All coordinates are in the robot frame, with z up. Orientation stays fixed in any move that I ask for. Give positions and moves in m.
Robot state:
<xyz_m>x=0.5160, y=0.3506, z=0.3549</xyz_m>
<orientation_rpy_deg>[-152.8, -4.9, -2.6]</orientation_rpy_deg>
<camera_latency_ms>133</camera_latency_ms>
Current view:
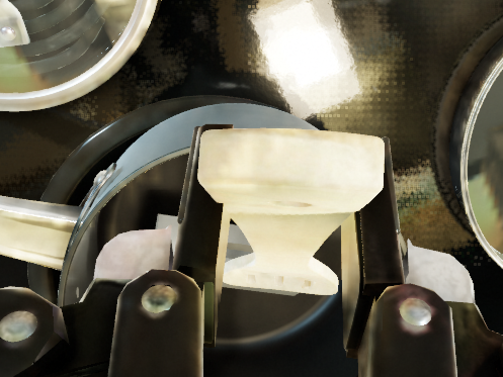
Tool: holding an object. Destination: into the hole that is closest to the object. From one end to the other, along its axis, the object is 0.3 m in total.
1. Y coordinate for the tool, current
0.3506
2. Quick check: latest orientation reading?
[-152.8, -4.9, -2.6]
